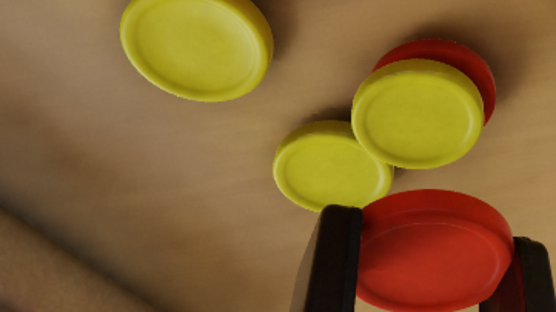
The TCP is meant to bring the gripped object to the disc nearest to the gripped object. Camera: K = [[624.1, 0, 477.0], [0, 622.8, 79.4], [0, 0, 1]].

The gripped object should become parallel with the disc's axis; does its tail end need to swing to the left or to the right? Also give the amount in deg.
0°

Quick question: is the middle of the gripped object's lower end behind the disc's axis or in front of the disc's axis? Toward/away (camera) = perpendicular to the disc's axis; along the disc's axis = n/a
in front
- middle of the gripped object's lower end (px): x=427, y=243
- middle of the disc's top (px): x=418, y=124
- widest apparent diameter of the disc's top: 134 px
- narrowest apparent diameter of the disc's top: 99 px
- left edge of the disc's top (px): x=350, y=124
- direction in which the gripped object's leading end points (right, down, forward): [-0.07, -0.63, 0.77]
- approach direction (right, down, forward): [-0.06, -0.61, 0.79]
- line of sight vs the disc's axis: 42°

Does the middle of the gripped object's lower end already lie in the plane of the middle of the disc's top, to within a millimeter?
no
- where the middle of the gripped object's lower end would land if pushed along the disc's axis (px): x=427, y=107
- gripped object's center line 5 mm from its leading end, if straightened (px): x=427, y=266
